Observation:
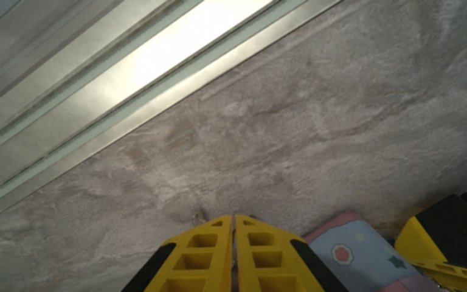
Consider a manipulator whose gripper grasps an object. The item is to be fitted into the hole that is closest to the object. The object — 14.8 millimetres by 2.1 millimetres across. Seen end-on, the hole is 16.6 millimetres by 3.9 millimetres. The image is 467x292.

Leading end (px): [231, 265]
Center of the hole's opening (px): [230, 267]
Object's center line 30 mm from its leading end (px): [235, 230]
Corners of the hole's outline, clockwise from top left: [233, 255], [238, 257], [227, 282], [221, 279]
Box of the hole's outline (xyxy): [221, 255, 238, 282]
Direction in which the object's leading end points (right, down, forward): [-0.07, 0.94, 0.33]
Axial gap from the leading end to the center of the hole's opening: 3 mm
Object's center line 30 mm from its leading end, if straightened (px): [235, 231]
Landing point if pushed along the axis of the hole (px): [231, 268]
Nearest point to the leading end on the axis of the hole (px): [230, 264]
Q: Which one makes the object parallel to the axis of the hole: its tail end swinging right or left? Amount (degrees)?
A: Right, 1°
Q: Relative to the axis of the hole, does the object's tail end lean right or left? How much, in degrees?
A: Left, 1°
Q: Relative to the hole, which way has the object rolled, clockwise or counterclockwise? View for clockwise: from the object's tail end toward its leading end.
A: Clockwise
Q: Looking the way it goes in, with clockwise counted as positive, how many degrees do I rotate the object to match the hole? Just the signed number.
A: -12
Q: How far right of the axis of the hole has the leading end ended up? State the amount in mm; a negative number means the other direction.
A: +1
